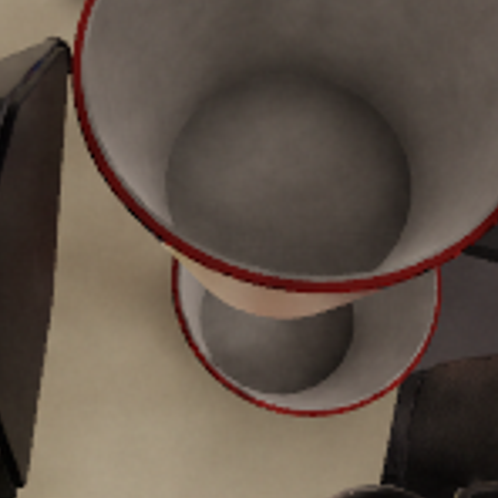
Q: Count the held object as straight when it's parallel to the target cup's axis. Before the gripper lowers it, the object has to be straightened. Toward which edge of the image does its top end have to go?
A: Right
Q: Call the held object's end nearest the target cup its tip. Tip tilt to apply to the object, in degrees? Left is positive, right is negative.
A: +6°
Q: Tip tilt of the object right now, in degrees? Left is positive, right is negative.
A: -6°
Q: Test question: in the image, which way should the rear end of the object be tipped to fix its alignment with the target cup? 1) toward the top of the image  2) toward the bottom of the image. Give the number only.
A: 2
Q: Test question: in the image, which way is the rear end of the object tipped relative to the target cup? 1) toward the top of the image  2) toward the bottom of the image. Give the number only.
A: 1
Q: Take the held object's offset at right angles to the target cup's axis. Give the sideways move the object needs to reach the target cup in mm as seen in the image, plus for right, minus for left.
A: +10.8 mm
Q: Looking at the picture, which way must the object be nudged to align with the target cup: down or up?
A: Down
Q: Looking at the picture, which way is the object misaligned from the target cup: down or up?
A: Up
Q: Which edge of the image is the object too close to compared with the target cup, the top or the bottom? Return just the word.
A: top
